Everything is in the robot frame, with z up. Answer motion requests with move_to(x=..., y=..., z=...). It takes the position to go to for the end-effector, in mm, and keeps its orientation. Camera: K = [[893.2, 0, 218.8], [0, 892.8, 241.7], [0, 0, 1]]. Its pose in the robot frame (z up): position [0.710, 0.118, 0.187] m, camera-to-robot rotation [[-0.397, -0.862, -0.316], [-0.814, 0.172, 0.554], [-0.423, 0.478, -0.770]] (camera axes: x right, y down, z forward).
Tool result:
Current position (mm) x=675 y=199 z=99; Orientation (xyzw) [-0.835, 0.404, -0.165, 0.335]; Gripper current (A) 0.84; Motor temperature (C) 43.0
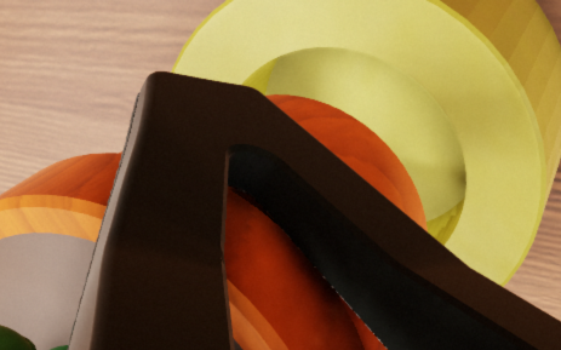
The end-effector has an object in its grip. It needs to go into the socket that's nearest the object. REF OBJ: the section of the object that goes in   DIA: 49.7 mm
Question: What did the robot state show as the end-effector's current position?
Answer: x=675 y=199 z=99

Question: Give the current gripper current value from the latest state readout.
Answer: 0.84 A

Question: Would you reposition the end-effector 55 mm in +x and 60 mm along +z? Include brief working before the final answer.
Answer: Now at x=675 y=199 z=99
Move by x=55 y=0 z=60
x: 675 + 55 = 730
y: 199 + 0 = 199
z: 99 + 60 = 159
So: move_to(x=730, y=199, z=159)

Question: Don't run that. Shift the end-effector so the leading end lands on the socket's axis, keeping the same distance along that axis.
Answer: move_to(x=671, y=204, z=99)
